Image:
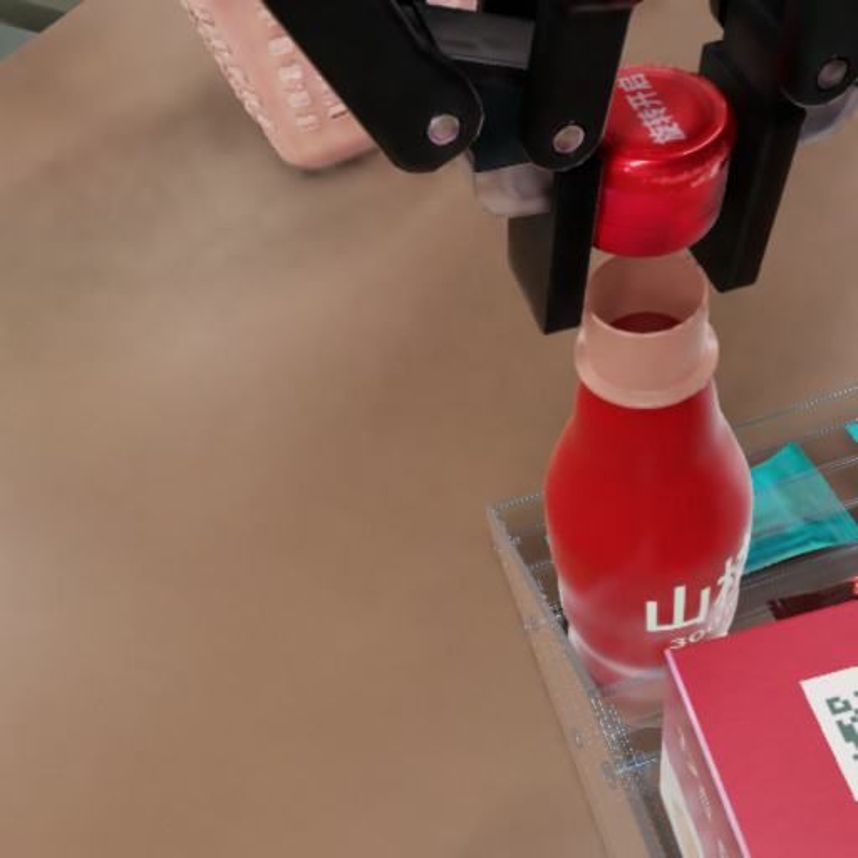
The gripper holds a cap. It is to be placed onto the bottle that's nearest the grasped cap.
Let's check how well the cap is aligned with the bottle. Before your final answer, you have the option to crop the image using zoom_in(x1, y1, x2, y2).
zoom_in(458, 40, 858, 440)
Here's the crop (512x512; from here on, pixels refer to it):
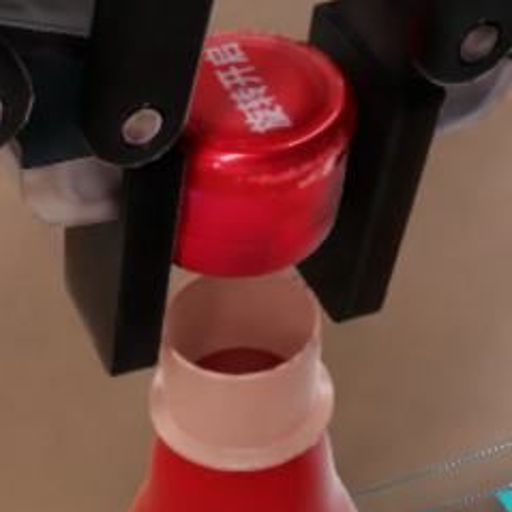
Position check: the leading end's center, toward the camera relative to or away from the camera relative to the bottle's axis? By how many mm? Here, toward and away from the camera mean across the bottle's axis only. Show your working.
Leading end at (229, 206), bottle at (239, 318)
Gap along the axis ≈ 17.8 mm
Pushed straight on, it lands at (229, 299)
Its miss has a component of 19.1 px away from the camera
Scale that way ≈ 4.88 px/mm
Offset = 19.1 / 4.88 = 3.9 mm
Answer: Away, 3.9 mm
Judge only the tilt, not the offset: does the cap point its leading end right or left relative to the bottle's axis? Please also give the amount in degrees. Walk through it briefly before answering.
Leading end at (229, 206)
10 mm back along its center line: (237, 147)
If it were straight, that would be at (229, 147)
The difference has a component of 8.4 px right
At about 7.88 px/mm, that's 8.4 / 7.88 = 1.1 mm
Its tail end leans asin(1.1 / 10) = 6° that way, so its leading end points left
Answer: Left, 6°
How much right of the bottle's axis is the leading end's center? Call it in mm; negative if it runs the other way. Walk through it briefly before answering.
Leading end at (229, 206), bottle at (239, 318)
Gap along the axis ≈ 17.8 mm
Pushed straight on, it lands at (229, 299)
Its miss has a component of 9.5 px left
Scale that way ≈ 6.92 px/mm
Offset = 9.5 / 6.92 = 1.4 mm
Answer: -1.4
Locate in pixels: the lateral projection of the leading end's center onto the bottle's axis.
(239, 225)
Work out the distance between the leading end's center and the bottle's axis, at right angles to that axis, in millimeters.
4.1 mm
